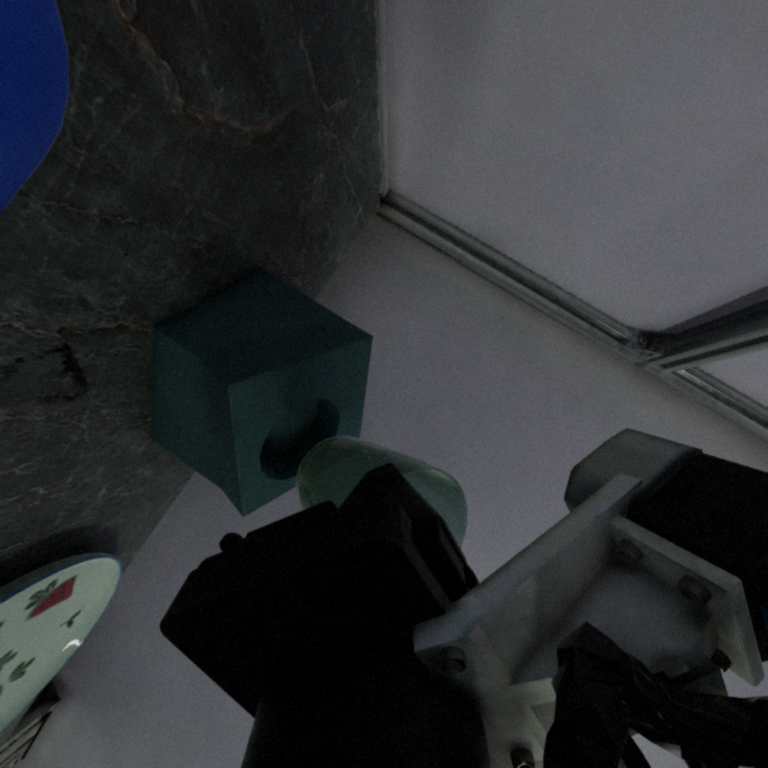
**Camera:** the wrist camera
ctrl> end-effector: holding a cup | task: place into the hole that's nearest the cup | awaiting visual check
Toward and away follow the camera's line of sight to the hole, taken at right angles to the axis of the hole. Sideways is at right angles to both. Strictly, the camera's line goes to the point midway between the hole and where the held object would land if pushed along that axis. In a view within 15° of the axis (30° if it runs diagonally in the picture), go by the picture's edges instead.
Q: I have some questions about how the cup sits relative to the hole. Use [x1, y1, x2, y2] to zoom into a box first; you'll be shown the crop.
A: [200, 360, 410, 570]
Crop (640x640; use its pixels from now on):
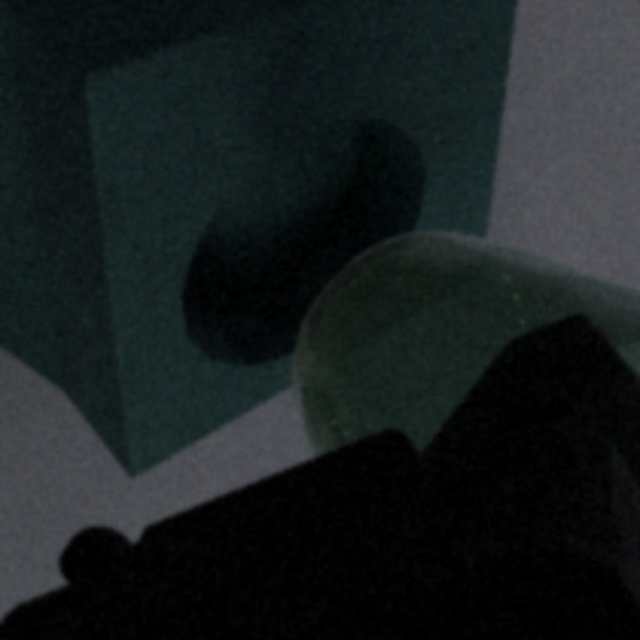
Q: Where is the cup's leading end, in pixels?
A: [411, 349]
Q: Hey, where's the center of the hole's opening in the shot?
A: [313, 244]
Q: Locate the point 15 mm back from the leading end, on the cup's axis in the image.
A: [439, 374]
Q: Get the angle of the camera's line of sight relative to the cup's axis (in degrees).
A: 35
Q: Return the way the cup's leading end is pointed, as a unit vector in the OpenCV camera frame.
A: [-0.53, -0.19, 0.83]
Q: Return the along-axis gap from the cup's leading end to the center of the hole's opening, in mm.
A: 32.1
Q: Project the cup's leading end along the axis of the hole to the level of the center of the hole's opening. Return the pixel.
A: [330, 272]
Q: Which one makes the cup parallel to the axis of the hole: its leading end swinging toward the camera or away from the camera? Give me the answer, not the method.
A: Toward
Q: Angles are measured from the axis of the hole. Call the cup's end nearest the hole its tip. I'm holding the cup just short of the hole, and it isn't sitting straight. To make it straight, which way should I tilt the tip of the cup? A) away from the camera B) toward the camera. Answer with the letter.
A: B
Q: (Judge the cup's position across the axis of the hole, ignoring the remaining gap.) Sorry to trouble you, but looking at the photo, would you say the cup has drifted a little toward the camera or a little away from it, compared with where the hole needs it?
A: away
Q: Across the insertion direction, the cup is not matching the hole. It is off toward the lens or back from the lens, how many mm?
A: Back from the lens, 13.5 mm.
